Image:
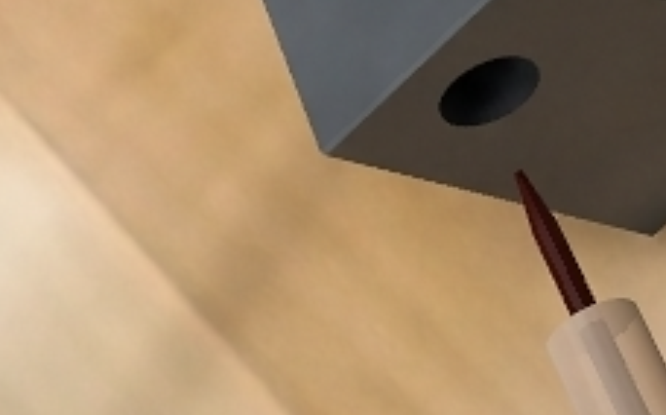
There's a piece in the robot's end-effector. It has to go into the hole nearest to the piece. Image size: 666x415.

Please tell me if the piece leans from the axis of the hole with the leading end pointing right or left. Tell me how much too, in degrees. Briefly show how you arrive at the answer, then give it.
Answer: Leading end at (518,173)
20 mm back along its center line: (612,370)
If it were straight, that would be at (610,371)
The difference has a component of 2.5 px right
At about 12.72 px/mm, that's 2.5 / 12.72 = 0.2 mm
Its back end leans asin(0.2 / 20) = 1° that way, so its leading end points left
Answer: left, 1°
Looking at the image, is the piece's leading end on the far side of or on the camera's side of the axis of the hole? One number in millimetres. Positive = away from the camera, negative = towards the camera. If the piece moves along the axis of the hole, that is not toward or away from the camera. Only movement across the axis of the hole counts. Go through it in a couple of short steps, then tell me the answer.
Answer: Leading end at (518,173), hole at (489,92)
Gap along the axis ≈ 9.7 mm
Pushed straight in, it lands at (479,87)
Its miss has a component of 8.5 px towards the camera
Scale that way ≈ 6.08 px/mm
Offset = 8.5 / 6.08 = 1.4 mm
Answer: -1.4
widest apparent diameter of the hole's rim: 108 px
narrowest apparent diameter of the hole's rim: 58 px
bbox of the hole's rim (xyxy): [439, 56, 539, 126]
